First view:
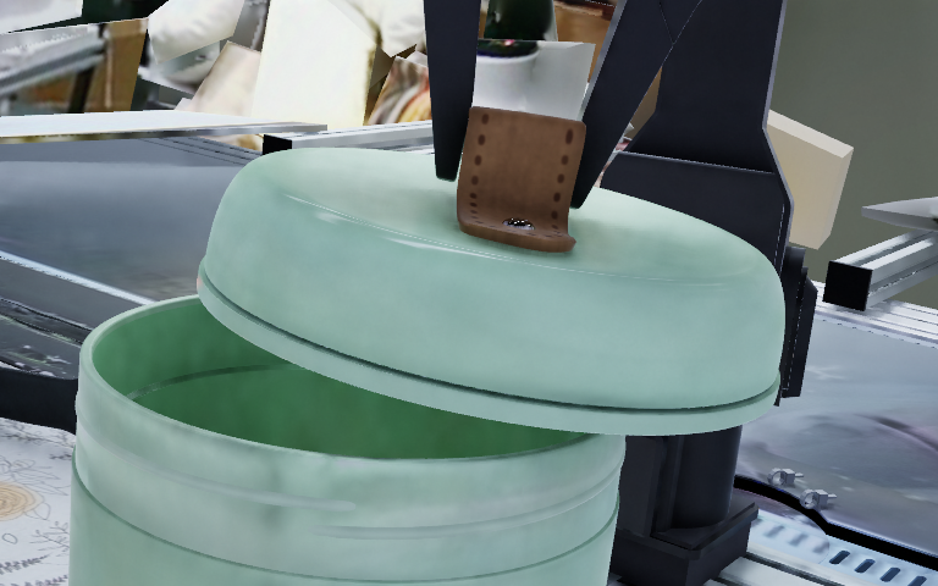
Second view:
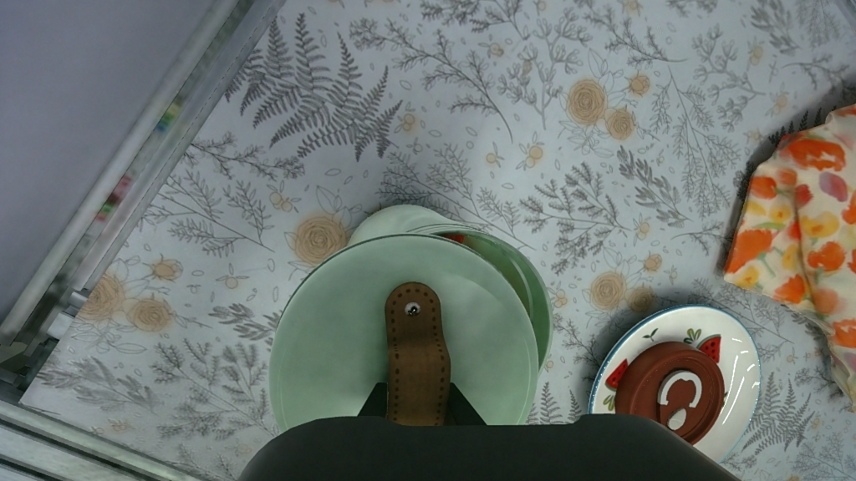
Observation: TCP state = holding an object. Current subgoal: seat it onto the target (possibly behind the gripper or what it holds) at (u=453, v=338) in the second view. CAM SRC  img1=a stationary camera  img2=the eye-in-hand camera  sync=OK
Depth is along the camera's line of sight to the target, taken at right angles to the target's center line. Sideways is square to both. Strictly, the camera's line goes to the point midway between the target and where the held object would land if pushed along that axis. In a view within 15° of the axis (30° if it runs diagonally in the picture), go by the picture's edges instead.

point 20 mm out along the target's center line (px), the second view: [465, 357]
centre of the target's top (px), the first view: [360, 360]

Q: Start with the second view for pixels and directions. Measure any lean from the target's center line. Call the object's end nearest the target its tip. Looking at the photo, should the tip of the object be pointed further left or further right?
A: It should be pointed further left.

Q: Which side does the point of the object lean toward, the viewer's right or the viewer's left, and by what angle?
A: The viewer's right, 4°
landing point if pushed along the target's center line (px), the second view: [403, 349]
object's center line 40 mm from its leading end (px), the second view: [414, 413]

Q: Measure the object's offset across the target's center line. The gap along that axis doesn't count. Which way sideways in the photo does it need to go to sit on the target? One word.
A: right

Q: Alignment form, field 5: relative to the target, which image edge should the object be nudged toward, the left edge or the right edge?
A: Right edge
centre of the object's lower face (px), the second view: [406, 357]
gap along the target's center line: 8.3 mm
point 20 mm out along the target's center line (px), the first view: [369, 260]
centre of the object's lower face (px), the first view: [487, 327]
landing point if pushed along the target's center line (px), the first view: [483, 367]

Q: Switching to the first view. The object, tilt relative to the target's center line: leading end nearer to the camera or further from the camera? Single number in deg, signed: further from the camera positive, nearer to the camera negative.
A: -1
